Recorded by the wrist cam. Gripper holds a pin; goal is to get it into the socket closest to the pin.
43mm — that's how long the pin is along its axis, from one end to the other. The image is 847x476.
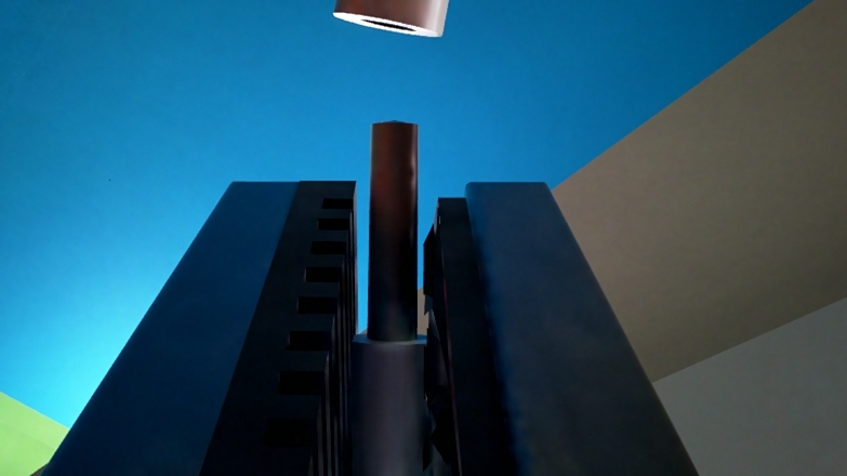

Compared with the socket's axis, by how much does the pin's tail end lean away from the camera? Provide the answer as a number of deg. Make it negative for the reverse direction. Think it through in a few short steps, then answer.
If it were straight, the pin would be seen about 88° from end-on
It's seen about 85° from end-on
Its tail end leans 88 - 85 = 3° toward the camera, so its leading end points away from the camera
Answer: -3

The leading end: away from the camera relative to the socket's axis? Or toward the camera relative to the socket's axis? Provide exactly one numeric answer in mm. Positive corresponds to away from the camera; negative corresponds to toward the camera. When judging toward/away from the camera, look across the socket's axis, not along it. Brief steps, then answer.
Leading end at x=394, y=120, socket at x=388, y=23
Gap along the axis ≈ 5.0 mm
Pushed straight in, it lands at x=412, y=46
Its miss has a component of 16.9 px away from the camera
Scale that way ≈ 1.84 px/mm
Offset = 16.9 / 1.84 = 9.2 mm
Answer: 9.2

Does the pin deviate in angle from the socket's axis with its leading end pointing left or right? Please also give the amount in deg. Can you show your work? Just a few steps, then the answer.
Leading end at x=394, y=120
20 mm back along its center line: x=391, y=414
If it were straight, that would be at x=325, y=402
The difference has a component of 66.0 px right
At about 14.54 px/mm, that's 66.0 / 14.54 = 4.5 mm
Its tail end leans asin(4.5 / 20) = 13° that way, so its leading end points left
Answer: Left, 13 degrees

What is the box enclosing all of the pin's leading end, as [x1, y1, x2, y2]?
[370, 117, 418, 122]

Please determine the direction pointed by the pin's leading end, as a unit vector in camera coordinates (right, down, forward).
[0.01, -1.00, -0.02]

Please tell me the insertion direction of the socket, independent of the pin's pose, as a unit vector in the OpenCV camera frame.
[0.24, -0.97, -0.09]
